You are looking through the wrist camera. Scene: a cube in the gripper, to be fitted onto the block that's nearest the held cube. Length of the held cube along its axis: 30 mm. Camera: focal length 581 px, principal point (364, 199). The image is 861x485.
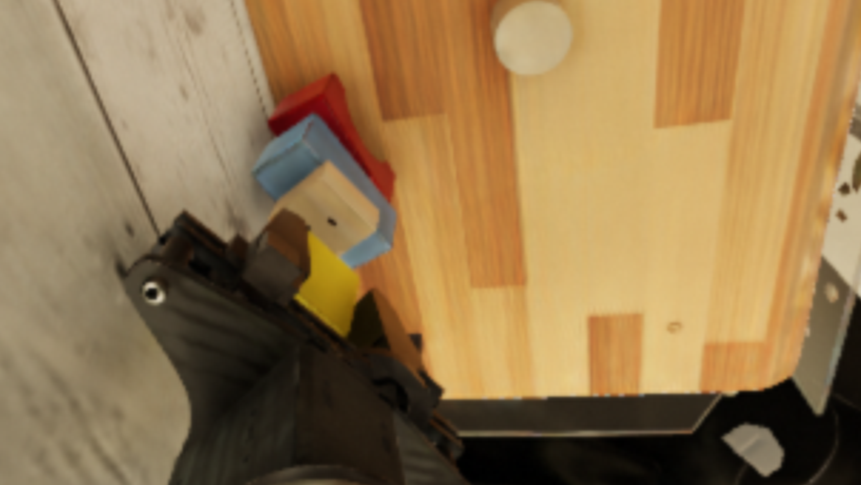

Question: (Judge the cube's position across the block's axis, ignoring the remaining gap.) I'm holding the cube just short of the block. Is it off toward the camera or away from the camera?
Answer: It's off away from the camera.
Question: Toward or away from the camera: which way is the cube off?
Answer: Away from the camera
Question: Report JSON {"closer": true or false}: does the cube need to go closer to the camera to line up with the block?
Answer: {"closer": true}
